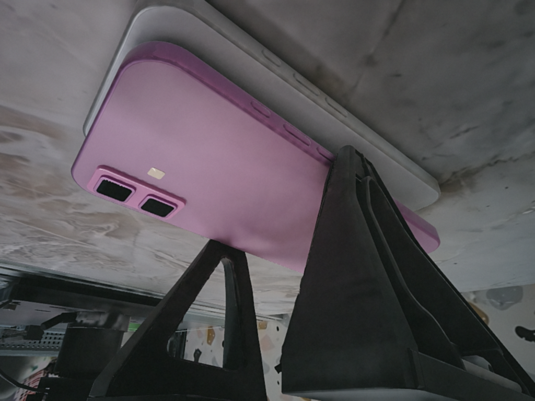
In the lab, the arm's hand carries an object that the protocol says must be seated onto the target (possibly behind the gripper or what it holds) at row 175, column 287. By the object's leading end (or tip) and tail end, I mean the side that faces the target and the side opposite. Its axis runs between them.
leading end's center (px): [280, 205]
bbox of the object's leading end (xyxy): [70, 16, 446, 273]
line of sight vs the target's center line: 56°
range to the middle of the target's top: 13.0 cm
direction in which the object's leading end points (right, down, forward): [0.03, -0.82, 0.57]
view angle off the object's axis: 56°
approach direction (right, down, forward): [0.01, -0.87, 0.49]
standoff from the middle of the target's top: 11 mm
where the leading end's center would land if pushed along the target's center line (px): [280, 183]
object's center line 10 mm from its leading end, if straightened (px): [280, 226]
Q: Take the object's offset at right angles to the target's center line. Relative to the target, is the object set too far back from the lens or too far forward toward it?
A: Too far back from the lens, 6 mm.
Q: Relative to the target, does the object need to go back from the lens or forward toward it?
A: Forward toward the lens, 6 mm.
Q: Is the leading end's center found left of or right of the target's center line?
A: left
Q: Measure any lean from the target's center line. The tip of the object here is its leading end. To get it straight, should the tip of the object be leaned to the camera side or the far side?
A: Lean it 6° to the camera side.
